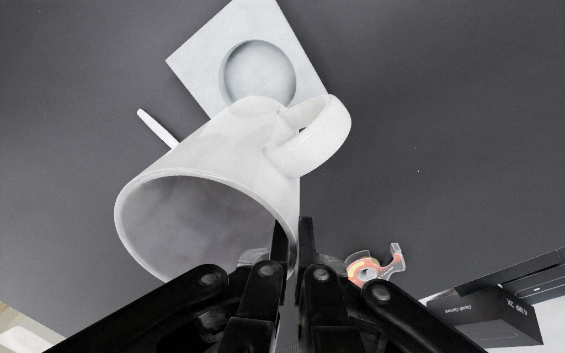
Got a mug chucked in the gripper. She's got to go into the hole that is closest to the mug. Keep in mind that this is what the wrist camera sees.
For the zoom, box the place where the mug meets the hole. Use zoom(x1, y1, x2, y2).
zoom(110, 0, 450, 340)
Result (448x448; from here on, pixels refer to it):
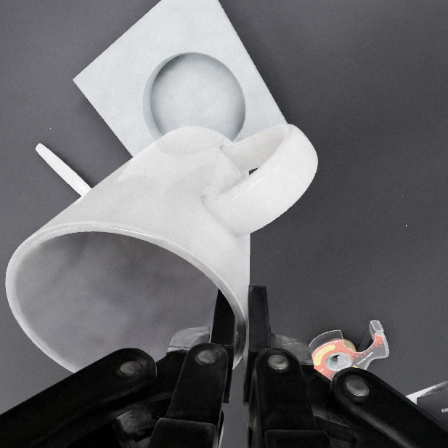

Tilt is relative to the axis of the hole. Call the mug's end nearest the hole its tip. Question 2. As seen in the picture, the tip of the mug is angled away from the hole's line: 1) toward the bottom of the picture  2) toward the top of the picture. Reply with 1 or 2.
2

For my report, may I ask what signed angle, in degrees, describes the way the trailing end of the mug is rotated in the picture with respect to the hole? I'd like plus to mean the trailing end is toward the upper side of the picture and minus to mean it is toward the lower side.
-5°

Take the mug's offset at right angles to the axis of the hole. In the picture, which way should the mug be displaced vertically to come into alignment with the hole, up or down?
Up

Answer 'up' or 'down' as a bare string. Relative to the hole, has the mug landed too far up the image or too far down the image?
down

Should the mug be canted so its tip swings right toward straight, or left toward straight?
Left

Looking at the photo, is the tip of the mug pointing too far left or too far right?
It's pointing too far right.

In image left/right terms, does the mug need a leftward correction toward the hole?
Yes

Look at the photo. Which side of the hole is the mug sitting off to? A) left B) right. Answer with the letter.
B

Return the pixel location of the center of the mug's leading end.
(198, 177)

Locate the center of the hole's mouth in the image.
(193, 110)

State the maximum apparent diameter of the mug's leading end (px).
104

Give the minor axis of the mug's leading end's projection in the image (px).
92

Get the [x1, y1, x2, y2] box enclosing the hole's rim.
[142, 52, 245, 161]

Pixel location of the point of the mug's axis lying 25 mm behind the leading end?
(189, 194)

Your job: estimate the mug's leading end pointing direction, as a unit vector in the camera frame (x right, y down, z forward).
[0.13, -0.54, 0.83]

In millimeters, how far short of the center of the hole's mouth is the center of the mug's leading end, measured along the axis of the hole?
Hard to tell from nearly end-on: probably 25 to 51 mm. A side view would settle it.

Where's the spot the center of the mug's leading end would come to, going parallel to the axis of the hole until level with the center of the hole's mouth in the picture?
(205, 163)
